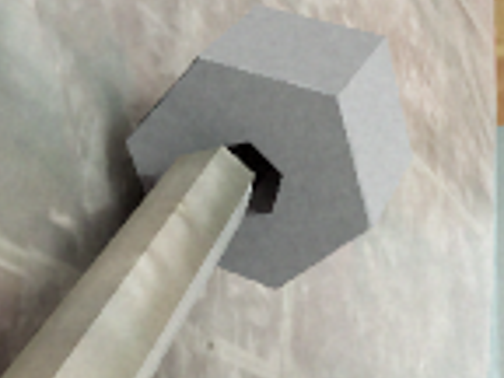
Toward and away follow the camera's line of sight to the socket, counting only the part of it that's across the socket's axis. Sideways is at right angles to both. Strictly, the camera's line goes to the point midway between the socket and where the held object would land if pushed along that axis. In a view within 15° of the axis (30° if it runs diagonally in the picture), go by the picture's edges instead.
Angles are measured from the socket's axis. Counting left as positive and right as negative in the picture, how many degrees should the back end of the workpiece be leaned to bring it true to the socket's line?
4°
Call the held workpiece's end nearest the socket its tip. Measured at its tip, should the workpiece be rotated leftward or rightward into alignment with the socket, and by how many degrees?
Rightward, 4°
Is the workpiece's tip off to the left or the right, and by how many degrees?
The left, 4°
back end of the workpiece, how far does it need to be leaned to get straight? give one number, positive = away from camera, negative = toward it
+7°
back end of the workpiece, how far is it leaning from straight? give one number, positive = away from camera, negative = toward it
-7°
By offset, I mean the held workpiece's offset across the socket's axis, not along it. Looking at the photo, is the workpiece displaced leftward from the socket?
Yes
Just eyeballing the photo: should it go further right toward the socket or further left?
It should go further right.
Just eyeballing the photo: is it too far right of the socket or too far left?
It's too far left.
